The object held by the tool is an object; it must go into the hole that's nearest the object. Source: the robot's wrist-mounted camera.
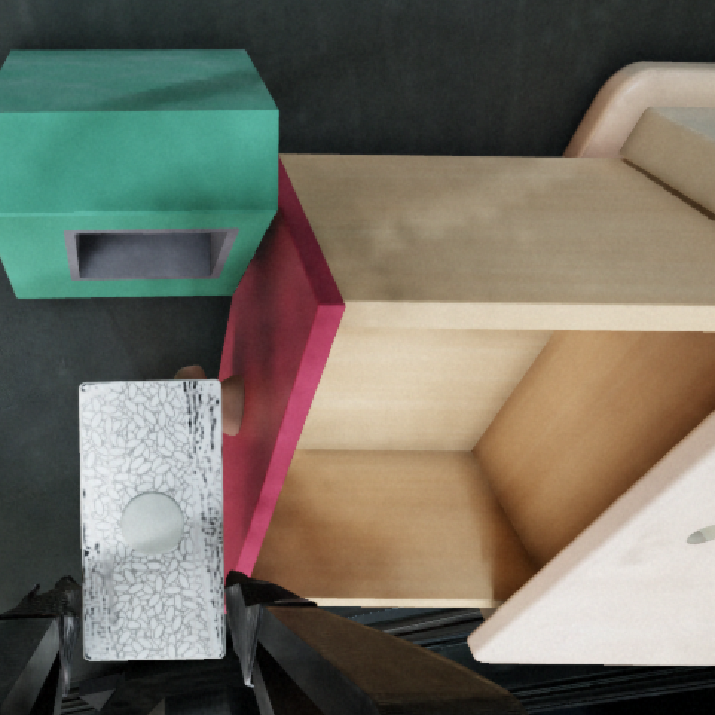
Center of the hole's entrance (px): (148, 256)

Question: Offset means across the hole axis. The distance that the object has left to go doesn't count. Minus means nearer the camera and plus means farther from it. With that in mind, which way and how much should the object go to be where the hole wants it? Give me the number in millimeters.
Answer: -2 mm

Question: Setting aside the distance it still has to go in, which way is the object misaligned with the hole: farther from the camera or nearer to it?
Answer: Farther

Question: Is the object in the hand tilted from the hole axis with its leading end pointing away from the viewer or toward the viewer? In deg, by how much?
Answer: Toward, 0.4°

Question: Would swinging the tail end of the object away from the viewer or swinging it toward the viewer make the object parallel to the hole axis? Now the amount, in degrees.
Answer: Toward, 0.4°
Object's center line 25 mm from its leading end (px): (149, 486)
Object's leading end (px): (148, 390)
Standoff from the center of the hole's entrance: 32 mm

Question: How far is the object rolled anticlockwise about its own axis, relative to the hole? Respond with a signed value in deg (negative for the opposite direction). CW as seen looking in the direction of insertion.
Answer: +1.5
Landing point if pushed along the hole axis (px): (146, 261)
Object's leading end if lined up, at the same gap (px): (150, 388)

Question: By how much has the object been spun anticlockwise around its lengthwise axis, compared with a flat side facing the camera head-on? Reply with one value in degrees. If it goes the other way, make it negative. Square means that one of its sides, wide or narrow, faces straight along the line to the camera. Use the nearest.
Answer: -2.8
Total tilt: 0.5°
